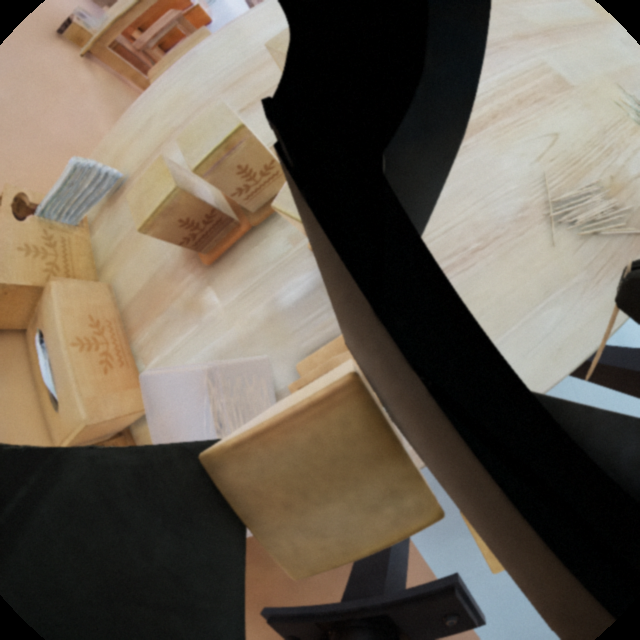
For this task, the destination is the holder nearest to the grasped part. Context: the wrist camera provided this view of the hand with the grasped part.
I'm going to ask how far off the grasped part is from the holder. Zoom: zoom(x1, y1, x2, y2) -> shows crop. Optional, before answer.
zoom(180, 270, 510, 600)
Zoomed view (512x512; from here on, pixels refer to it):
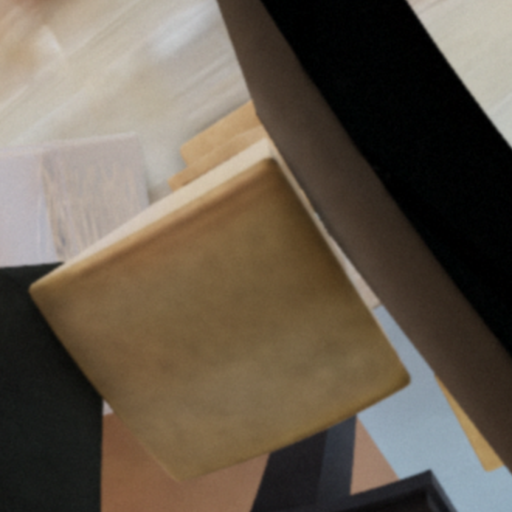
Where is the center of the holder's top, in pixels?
[225, 197]
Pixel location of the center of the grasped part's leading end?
[244, 230]
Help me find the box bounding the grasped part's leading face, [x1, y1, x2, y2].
[149, 135, 338, 316]
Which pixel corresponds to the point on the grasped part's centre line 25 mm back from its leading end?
[239, 253]
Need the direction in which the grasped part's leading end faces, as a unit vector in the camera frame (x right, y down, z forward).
[0.10, 0.10, 0.99]
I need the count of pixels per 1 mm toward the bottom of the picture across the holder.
2.9
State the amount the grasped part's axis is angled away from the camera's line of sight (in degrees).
14
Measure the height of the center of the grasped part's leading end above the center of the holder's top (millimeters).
11.1
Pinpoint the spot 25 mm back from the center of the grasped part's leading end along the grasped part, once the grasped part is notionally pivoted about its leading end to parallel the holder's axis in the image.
[220, 259]
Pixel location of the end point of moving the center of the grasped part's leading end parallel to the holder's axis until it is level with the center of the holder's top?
[251, 220]
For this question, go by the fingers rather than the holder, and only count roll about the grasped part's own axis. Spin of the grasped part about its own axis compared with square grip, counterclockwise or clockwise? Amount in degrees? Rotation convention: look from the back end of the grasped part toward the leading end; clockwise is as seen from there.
0°
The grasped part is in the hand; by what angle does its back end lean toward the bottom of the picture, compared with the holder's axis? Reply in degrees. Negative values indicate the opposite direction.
-5
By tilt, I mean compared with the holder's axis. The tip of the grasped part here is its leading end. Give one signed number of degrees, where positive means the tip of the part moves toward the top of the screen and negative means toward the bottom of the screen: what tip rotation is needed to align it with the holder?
5
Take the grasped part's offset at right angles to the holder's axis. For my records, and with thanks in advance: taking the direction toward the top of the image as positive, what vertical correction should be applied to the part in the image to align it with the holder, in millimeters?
+7.3 mm
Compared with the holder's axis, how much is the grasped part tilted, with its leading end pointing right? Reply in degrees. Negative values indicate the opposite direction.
-11
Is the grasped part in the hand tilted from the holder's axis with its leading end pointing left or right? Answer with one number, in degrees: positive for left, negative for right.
11
